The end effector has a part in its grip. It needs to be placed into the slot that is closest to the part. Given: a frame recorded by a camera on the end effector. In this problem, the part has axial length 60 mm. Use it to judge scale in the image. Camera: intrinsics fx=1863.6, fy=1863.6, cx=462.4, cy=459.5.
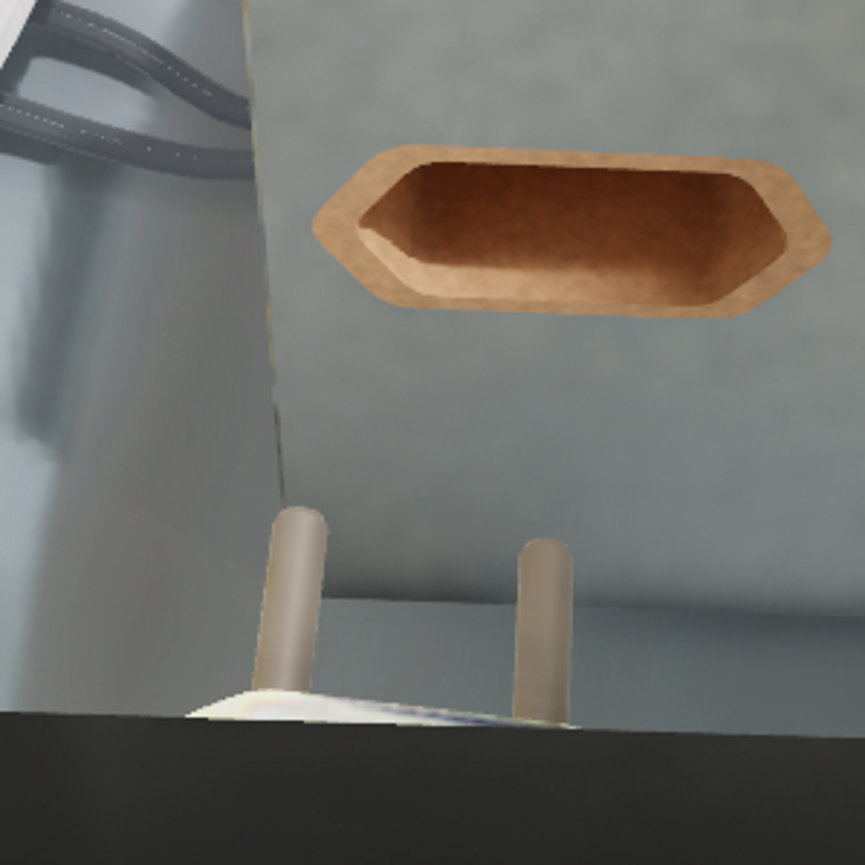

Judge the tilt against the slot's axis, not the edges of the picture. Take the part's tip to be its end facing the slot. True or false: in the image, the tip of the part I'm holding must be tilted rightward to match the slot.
False
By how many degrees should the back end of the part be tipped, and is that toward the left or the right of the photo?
2°, toward the right.
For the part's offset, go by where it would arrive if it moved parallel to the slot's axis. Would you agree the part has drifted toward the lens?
Yes
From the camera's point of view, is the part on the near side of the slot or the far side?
The near side.
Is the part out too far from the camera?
No
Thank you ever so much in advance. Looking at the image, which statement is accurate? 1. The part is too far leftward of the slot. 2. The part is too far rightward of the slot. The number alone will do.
1
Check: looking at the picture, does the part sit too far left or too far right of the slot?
Too far left
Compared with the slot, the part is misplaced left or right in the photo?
Left
